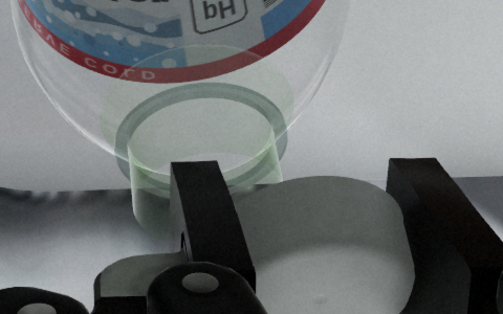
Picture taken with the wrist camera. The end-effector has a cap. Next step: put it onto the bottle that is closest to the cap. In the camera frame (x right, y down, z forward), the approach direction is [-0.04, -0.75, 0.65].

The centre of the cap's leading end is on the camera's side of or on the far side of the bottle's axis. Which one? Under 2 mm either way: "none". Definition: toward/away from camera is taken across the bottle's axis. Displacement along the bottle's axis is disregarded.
Camera's side
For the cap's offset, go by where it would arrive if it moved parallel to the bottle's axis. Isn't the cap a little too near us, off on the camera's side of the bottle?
Yes
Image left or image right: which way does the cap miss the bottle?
Image right
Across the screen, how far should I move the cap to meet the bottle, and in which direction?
14 mm to the left
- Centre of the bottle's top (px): [201, 148]
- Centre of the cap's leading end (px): [307, 235]
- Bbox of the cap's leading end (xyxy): [214, 175, 403, 287]
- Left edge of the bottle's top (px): [115, 162]
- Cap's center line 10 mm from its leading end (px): [318, 292]
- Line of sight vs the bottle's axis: 50°
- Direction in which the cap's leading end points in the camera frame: [-0.03, -0.75, 0.66]
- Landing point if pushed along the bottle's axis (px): [285, 121]
